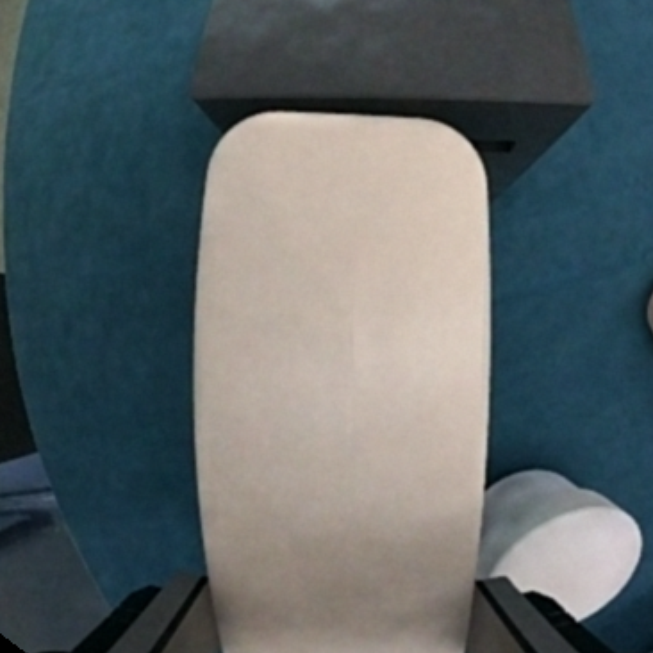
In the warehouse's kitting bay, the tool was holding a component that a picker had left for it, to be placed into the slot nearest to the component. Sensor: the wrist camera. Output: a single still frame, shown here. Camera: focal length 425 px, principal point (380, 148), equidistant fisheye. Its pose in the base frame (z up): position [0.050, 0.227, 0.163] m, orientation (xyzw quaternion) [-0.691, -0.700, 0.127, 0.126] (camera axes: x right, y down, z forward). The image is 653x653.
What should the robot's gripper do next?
Turn the component 5° counterclockwise, as seen from its back end. Move the component 11.8 mm right and 20.6 mm to the far side. Then push it straight in.

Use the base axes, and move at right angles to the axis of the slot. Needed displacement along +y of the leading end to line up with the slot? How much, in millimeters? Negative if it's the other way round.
11.8

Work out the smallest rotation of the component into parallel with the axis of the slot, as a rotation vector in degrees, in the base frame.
[0, -2, 0]

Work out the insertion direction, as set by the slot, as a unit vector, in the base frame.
[-1.00, 0.00, 0.00]

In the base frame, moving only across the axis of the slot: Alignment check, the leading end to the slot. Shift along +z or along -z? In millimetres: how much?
-z, 20.6 mm
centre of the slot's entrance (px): (406, 145)
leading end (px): (349, 117)
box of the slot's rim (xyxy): [292, 137, 519, 152]
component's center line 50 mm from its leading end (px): (341, 396)
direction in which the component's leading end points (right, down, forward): [0.02, -0.95, 0.32]
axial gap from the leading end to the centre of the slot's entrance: 2.6 mm
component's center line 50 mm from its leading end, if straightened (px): (342, 398)
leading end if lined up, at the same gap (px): (406, 155)
